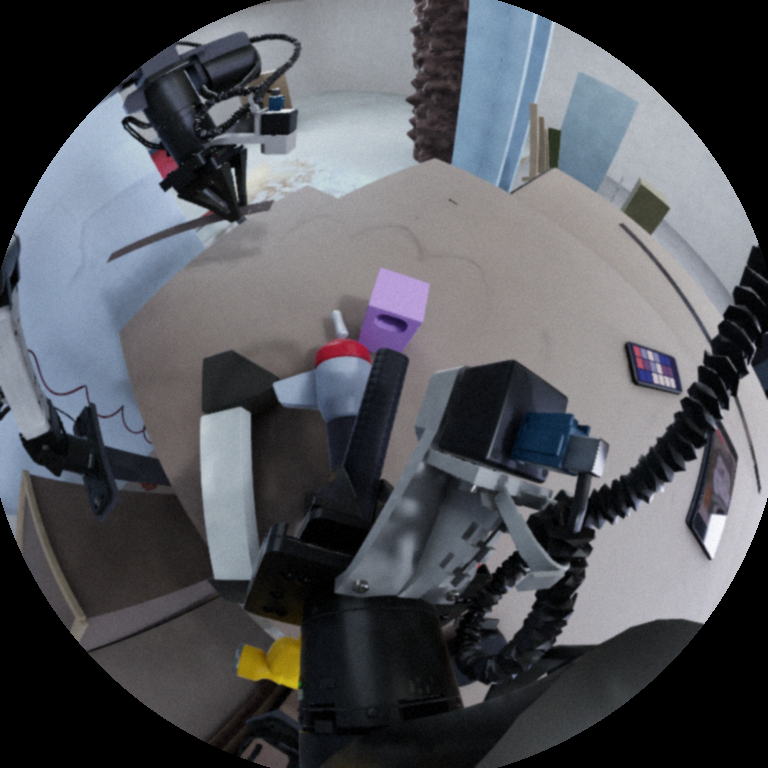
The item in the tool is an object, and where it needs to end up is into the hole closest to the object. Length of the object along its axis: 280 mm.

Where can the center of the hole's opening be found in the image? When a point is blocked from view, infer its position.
[390, 323]

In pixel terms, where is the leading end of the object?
[392, 356]

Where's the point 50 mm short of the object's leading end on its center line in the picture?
[378, 408]

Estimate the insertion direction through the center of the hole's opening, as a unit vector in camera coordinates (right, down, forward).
[0.22, -0.92, 0.34]

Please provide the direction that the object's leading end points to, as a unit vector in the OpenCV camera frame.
[0.23, -0.84, 0.49]

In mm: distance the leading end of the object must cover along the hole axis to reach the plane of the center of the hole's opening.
37 mm

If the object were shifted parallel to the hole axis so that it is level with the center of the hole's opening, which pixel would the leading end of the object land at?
[400, 321]

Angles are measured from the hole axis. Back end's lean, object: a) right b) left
b

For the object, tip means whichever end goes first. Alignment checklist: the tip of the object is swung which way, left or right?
right

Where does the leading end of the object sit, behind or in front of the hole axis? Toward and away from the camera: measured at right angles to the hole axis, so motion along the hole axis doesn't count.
in front

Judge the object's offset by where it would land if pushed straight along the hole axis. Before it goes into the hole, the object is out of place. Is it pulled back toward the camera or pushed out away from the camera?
Pulled back

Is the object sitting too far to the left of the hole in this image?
No

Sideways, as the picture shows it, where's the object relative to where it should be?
Too far right

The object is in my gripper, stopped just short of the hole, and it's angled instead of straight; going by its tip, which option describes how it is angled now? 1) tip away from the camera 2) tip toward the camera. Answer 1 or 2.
1

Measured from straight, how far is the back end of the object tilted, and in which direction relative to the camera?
9.9°, toward the camera
